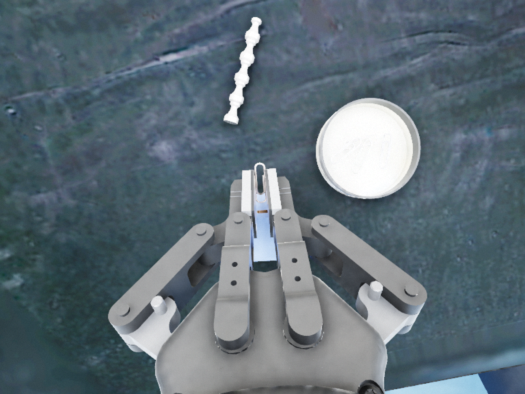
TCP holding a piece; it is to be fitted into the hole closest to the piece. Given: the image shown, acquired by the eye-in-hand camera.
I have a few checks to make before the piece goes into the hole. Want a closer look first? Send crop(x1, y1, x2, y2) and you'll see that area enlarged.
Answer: crop(220, 160, 320, 260)
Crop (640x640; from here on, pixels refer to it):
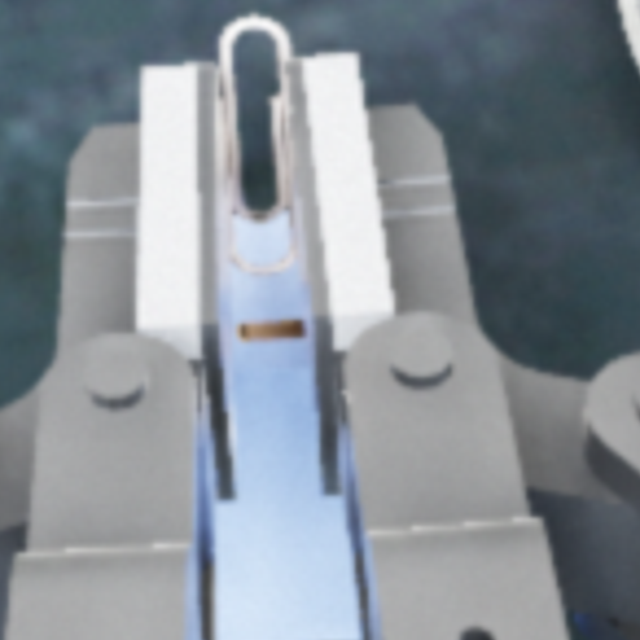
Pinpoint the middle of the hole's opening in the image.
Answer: [288, 329]
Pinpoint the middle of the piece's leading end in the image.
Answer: [266, 276]
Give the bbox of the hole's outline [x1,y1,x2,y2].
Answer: [239, 318, 337, 341]
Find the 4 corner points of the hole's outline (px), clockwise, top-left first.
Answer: [239, 323], [336, 318], [337, 335], [239, 341]
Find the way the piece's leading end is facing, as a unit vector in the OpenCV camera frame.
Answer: [0.06, 0.87, 0.50]
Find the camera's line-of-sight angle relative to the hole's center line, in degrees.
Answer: 57
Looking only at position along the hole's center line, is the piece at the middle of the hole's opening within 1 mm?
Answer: No
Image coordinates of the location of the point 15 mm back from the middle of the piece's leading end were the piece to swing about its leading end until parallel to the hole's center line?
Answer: [259, 144]
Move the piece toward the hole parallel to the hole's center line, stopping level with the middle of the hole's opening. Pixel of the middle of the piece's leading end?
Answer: [268, 321]
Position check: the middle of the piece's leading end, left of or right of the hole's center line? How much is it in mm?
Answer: 2.0 mm left
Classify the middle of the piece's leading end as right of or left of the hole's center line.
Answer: Left
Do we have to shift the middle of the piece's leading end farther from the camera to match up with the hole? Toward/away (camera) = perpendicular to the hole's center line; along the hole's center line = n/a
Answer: No
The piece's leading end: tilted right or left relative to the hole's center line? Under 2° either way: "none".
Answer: none
